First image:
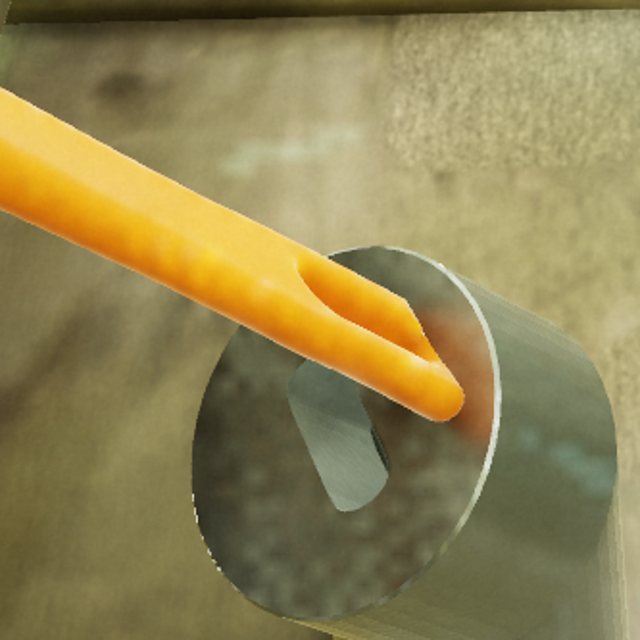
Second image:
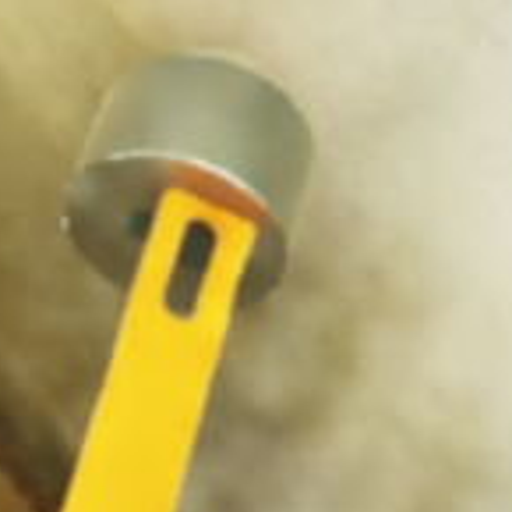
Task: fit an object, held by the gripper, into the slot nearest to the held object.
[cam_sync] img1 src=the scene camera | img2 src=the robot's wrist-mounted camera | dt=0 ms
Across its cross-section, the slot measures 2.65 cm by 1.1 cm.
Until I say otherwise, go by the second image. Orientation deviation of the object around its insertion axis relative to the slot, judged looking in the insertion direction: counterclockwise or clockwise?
counterclockwise

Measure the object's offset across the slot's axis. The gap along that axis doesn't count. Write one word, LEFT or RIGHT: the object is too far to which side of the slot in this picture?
RIGHT

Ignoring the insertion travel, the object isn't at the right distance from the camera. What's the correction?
Move it farther from the camera.
